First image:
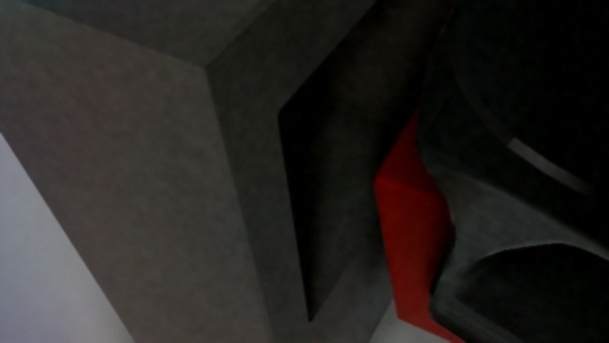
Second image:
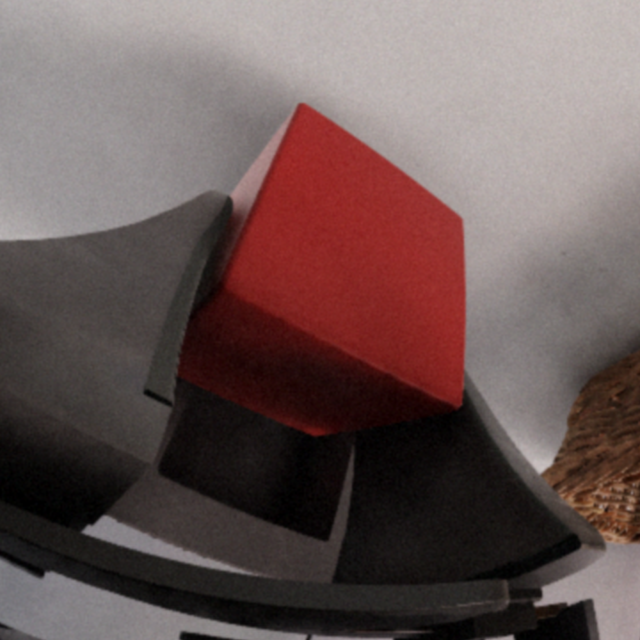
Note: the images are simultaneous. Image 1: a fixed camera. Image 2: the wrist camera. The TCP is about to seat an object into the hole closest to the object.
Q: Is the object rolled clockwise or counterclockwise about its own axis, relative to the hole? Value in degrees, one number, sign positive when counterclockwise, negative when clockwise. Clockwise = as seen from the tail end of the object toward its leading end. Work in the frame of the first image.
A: 4
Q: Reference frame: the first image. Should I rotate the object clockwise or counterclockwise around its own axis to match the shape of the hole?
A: Clockwise
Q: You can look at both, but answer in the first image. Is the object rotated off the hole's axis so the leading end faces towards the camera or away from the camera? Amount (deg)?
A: Away, 4 degrees
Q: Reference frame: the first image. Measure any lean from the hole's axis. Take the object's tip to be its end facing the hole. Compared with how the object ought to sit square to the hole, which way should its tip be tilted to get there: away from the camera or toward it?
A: Toward it
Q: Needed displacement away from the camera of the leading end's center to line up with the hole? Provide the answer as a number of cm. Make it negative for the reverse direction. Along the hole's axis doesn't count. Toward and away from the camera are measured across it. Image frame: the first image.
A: -2.83
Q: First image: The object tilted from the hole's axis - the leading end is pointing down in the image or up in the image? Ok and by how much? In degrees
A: Down, 4 degrees
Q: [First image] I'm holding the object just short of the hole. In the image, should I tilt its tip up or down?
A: Up
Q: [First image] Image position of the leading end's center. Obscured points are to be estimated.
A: [437, 165]
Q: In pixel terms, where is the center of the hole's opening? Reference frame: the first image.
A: [378, 130]
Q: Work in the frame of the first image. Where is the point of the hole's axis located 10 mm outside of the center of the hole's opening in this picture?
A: [433, 150]
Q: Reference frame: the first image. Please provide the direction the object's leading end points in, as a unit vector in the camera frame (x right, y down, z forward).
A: [-0.84, -0.29, 0.45]
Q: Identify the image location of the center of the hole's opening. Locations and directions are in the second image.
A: [279, 425]
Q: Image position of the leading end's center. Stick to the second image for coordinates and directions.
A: [263, 322]
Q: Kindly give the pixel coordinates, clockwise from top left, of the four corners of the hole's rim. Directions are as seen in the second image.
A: [231, 305], [365, 386], [328, 542], [154, 473]
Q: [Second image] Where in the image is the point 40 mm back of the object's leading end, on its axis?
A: [351, 259]
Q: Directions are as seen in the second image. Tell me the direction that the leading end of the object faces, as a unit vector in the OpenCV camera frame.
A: [-0.45, 0.42, 0.79]
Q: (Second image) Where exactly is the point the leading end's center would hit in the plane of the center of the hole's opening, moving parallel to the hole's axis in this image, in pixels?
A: [254, 329]
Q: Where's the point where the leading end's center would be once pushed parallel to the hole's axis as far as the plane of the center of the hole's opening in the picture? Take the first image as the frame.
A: [413, 156]
